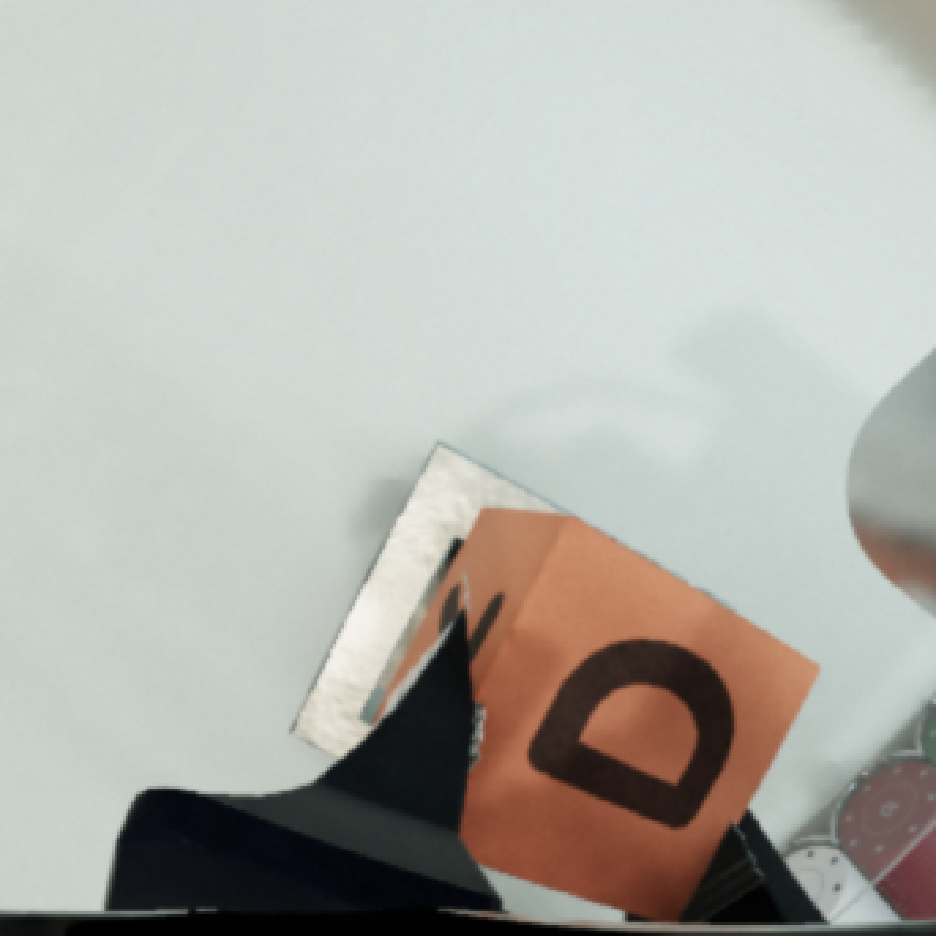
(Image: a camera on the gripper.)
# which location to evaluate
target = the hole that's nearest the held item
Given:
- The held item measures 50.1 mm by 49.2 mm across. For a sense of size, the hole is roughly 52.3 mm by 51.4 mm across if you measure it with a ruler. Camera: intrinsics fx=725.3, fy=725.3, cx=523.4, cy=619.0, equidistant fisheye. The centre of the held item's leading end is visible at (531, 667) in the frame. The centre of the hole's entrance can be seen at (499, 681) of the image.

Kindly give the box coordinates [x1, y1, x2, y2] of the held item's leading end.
[370, 504, 677, 807]
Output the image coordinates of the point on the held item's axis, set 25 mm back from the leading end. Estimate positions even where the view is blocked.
(572, 700)
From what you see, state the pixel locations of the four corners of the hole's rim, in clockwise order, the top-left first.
(454, 534), (645, 640), (541, 812), (357, 719)
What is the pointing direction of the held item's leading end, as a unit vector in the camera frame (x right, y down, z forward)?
[-0.28, -0.17, 0.94]
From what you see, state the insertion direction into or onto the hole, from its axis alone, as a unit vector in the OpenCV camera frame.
[-0.03, -0.18, 0.98]
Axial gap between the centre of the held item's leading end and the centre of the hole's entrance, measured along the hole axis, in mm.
Can't tell exactly from this far: probably 15 to 34 mm. A closer look would settle it.
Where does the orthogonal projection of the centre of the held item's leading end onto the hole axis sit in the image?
(499, 708)
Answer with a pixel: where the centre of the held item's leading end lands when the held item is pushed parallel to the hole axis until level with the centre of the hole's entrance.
(527, 644)
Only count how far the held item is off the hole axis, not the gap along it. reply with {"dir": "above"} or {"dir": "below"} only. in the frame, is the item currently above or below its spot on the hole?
{"dir": "above"}
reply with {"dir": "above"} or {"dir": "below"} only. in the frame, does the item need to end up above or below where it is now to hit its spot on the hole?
{"dir": "below"}
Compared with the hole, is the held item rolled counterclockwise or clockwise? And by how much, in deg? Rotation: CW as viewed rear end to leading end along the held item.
0°
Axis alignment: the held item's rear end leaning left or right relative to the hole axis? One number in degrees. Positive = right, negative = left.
15
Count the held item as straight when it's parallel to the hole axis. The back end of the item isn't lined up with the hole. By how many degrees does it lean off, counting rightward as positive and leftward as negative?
+15°
